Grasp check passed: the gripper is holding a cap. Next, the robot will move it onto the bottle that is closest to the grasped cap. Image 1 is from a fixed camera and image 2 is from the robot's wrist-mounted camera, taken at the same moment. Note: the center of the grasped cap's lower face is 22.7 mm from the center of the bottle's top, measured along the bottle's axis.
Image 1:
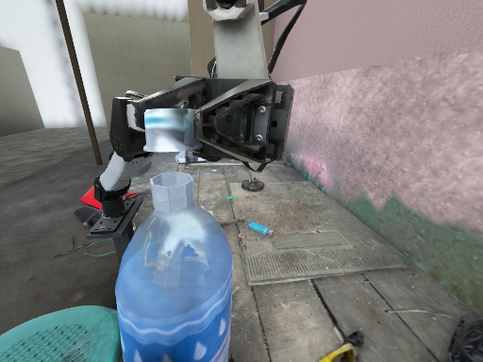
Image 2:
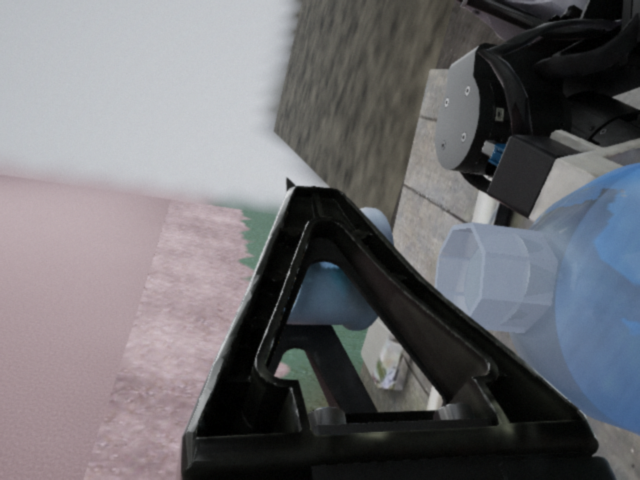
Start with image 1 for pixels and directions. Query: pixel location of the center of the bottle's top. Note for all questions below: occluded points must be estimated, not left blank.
(171, 178)
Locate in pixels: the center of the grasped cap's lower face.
(174, 148)
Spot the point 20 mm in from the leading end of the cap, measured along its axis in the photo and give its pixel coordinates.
(170, 112)
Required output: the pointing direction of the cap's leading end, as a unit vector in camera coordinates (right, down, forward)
[0.02, 0.96, 0.27]
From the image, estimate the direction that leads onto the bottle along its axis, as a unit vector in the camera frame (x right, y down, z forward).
[-0.04, 0.92, 0.39]
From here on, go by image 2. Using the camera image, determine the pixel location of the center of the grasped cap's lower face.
(362, 269)
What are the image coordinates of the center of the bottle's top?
(457, 273)
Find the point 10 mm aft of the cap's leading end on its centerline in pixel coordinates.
(328, 264)
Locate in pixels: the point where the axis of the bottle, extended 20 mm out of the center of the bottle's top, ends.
(385, 264)
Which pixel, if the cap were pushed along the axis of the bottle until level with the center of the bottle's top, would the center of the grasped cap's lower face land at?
(440, 279)
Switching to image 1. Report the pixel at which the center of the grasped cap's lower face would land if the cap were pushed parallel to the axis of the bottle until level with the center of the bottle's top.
(177, 183)
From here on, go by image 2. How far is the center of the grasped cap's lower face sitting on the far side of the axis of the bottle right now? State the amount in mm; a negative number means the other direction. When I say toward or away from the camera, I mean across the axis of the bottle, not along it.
+9
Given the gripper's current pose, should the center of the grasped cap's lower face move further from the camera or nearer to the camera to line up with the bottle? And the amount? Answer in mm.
Nearer, 9 mm
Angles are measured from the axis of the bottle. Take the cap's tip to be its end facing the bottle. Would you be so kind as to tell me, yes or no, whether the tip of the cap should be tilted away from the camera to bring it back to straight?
No
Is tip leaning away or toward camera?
away
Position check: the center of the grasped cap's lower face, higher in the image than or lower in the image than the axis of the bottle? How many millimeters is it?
Lower, 2 mm
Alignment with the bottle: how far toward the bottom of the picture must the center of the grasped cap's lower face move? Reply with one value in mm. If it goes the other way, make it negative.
-2
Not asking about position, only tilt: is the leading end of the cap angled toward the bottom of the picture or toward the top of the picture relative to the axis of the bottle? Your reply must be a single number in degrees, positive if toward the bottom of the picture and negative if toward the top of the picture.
0
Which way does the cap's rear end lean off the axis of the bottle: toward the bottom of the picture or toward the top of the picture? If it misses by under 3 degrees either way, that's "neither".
neither
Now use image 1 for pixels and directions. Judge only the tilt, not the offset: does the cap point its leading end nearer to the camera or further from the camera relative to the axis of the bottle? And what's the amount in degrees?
Nearer, 8 degrees
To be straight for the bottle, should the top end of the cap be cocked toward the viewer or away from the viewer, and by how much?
Toward the viewer, 8°
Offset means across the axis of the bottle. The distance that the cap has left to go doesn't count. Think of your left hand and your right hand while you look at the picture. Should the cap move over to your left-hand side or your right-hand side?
It should move over to the left-hand side.
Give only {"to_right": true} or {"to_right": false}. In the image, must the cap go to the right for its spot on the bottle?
{"to_right": false}
